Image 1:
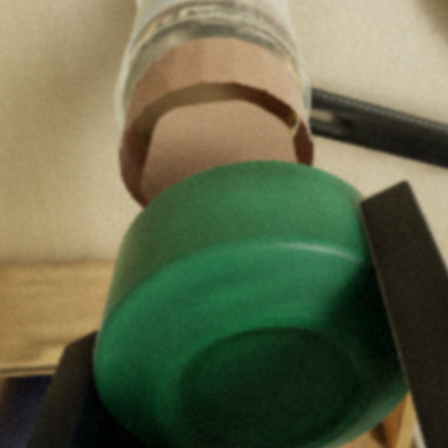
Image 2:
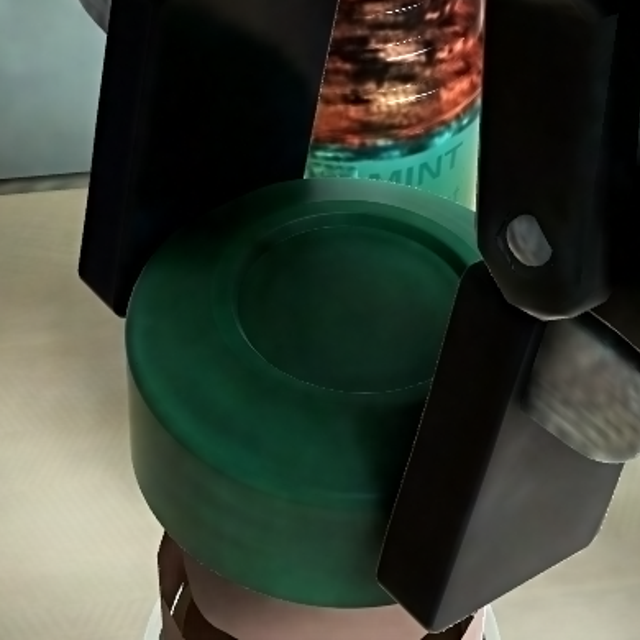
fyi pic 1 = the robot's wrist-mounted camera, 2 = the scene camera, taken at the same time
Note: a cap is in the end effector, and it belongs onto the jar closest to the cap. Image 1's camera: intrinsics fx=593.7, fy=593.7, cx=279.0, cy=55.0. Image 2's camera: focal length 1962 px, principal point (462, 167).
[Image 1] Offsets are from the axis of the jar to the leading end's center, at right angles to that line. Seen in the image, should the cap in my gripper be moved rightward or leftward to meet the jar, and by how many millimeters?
Leftward, 5 mm

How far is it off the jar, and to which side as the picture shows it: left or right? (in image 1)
5 mm to the right

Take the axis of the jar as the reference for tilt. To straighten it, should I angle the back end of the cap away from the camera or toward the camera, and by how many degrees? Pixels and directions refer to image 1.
Away from the camera, 4 degrees
